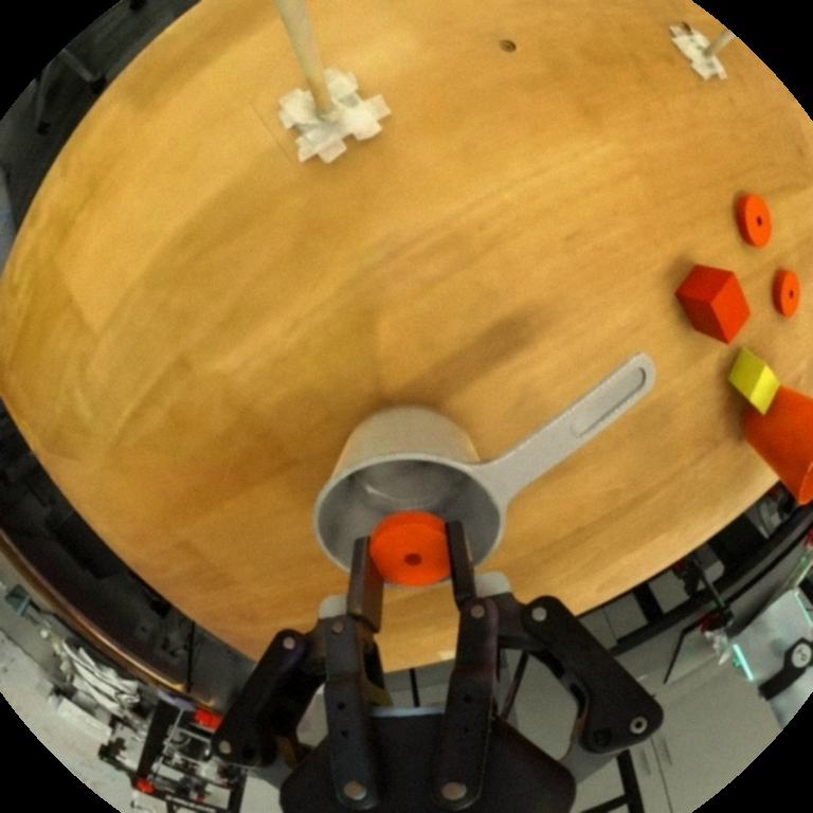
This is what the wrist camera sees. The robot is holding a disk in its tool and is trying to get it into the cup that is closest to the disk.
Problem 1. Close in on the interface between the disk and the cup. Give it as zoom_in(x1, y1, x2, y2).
zoom_in(230, 280, 620, 670)
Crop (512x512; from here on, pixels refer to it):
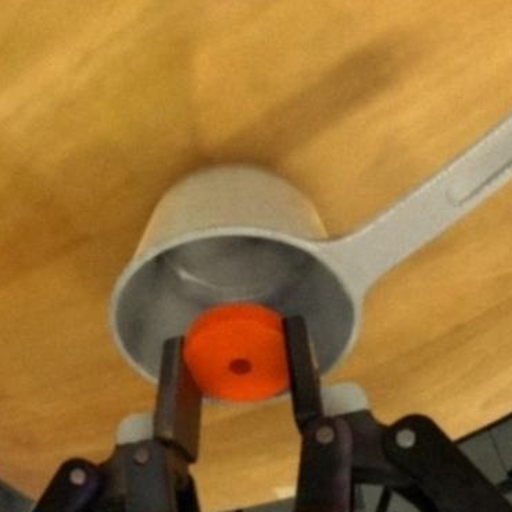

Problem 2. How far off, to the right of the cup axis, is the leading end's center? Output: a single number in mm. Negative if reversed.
2

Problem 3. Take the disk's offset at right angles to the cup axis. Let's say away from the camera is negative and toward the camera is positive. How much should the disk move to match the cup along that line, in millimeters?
+1 mm

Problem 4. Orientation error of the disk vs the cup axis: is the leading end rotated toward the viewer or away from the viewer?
away

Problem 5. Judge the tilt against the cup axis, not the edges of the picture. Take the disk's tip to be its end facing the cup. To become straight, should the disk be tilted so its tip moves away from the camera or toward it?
It should be tilted so its tip moves toward the camera.
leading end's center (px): (240, 345)
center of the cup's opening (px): (234, 334)
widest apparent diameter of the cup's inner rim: 238 px
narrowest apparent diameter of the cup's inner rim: 165 px
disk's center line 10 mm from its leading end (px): (239, 366)
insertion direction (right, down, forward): [0.01, -0.42, 0.91]
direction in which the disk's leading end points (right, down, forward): [0.04, -0.33, 0.94]
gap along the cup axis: 4 mm
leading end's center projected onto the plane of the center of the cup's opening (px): (240, 336)
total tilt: 6°
